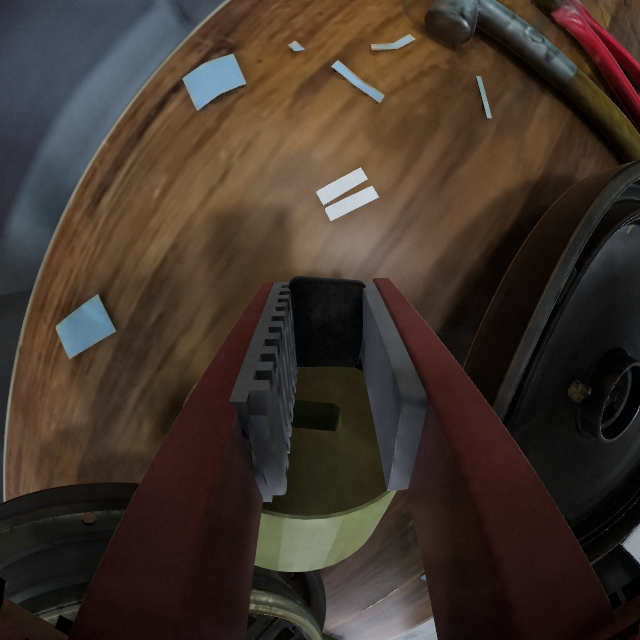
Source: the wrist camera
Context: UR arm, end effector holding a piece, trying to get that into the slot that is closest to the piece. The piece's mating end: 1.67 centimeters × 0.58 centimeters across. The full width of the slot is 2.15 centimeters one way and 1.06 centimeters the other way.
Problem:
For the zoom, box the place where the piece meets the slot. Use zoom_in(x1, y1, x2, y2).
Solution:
zoom_in(190, 200, 430, 440)
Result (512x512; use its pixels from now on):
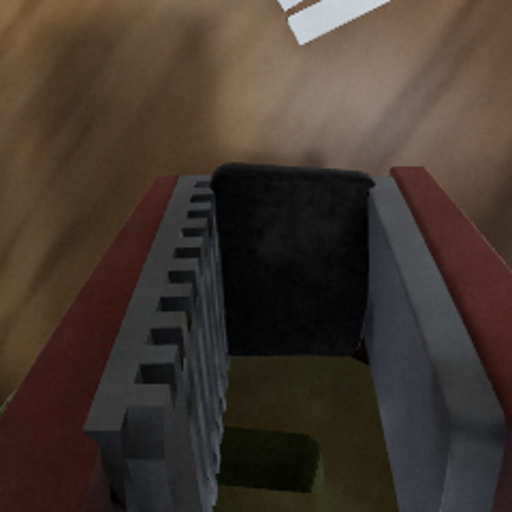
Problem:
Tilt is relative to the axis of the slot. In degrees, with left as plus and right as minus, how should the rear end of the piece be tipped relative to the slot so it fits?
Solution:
-6°
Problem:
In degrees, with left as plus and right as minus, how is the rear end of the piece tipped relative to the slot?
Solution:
+6°
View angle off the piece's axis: 57°
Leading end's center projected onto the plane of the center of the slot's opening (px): [271, 444]
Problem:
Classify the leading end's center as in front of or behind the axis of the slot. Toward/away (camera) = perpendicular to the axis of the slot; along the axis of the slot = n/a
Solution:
Behind
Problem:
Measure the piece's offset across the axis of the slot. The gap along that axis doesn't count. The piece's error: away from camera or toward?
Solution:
Away from the camera.
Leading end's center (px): [288, 352]
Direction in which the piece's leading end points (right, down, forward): [-0.04, 0.90, 0.43]
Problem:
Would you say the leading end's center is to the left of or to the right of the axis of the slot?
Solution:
Right
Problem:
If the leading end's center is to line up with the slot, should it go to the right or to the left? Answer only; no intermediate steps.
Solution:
Left
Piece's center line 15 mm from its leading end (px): [295, 229]
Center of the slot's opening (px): [234, 455]
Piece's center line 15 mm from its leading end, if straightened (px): [309, 230]
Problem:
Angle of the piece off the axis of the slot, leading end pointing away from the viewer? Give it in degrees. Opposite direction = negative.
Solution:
0
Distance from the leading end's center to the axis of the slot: 5.2 mm
